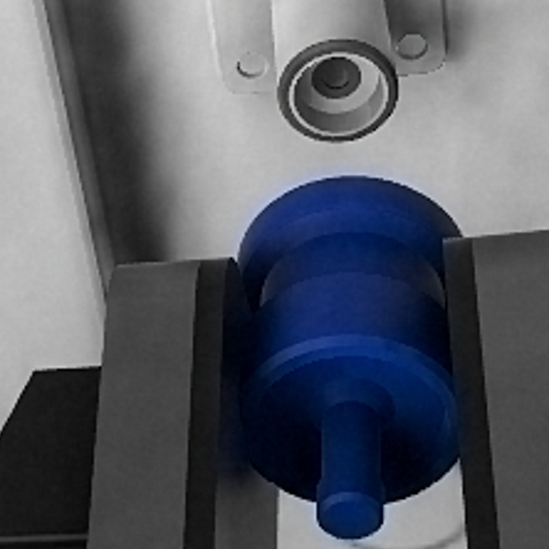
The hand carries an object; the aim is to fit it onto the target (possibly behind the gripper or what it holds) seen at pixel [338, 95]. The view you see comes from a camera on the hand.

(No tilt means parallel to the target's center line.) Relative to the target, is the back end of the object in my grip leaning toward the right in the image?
No
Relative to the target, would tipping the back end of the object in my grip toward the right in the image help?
Yes
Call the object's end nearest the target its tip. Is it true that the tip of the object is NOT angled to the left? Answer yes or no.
yes
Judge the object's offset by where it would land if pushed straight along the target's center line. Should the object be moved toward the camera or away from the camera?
toward the camera
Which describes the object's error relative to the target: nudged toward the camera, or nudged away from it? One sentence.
It's nudged away from the camera.
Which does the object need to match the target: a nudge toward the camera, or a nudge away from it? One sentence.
It needs a nudge toward the camera.
